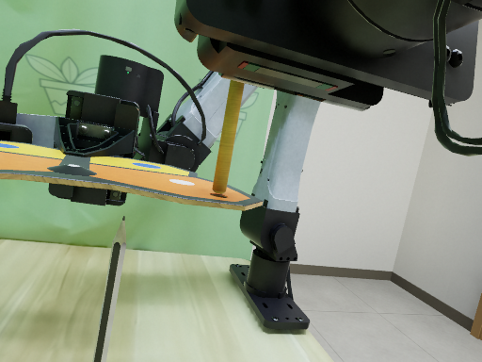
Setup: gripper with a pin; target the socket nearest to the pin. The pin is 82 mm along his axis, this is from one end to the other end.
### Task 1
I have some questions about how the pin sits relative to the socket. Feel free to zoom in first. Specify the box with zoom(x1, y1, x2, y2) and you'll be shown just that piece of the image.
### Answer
zoom(180, 120, 280, 220)
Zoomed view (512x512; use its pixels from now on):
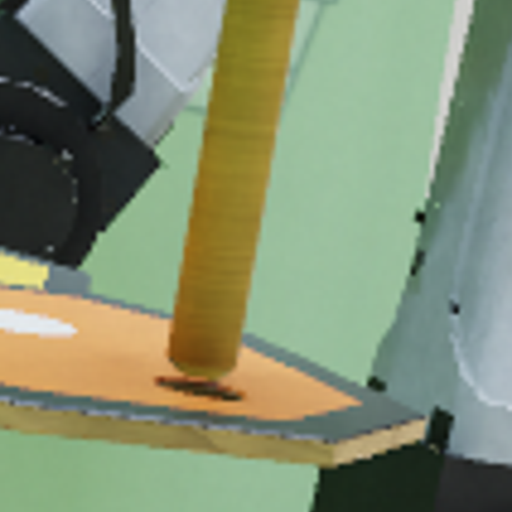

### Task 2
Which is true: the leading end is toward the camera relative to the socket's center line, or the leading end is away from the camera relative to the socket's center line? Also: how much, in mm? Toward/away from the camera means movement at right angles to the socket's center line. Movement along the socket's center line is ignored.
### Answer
Can't tell exactly from this view: probably between 7 mm toward and 7 mm away. A closer look or another angle would help.

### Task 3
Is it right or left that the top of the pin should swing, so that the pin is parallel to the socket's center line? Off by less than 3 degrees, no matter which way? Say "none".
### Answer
none

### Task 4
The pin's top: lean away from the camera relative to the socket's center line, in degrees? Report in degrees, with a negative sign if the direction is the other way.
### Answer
0

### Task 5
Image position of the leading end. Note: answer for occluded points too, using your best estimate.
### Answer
(199, 374)

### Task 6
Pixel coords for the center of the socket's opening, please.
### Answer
(200, 389)

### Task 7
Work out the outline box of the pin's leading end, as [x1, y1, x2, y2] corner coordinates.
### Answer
[163, 366, 234, 383]

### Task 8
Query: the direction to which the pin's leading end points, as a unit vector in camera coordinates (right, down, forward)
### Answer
[-0.17, 0.98, 0.12]

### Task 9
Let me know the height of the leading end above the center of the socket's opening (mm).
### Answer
1 mm

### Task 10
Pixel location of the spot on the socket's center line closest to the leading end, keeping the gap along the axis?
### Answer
(202, 377)

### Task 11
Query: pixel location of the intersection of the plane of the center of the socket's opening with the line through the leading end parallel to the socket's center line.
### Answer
(197, 386)

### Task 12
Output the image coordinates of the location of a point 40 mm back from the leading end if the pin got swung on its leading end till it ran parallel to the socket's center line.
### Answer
(265, 13)
